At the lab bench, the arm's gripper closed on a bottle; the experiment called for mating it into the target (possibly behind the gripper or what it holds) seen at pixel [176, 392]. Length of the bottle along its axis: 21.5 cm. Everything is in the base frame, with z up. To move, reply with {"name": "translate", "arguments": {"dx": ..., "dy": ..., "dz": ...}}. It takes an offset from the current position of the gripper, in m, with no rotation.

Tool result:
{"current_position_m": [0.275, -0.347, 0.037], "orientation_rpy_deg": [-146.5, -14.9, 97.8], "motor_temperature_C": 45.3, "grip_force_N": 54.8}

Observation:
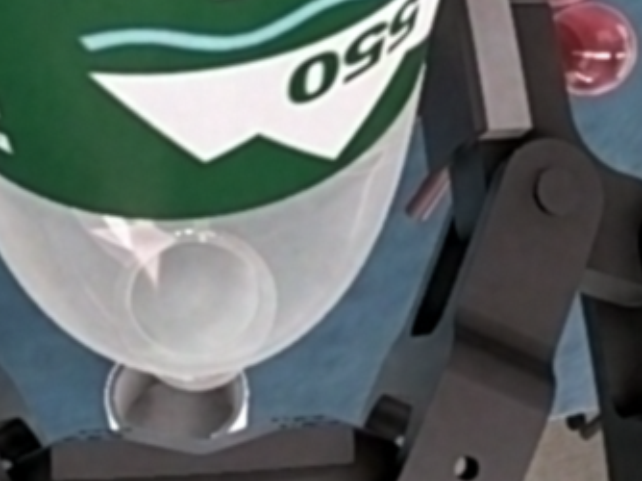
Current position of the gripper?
[0.275, -0.347, 0.037]
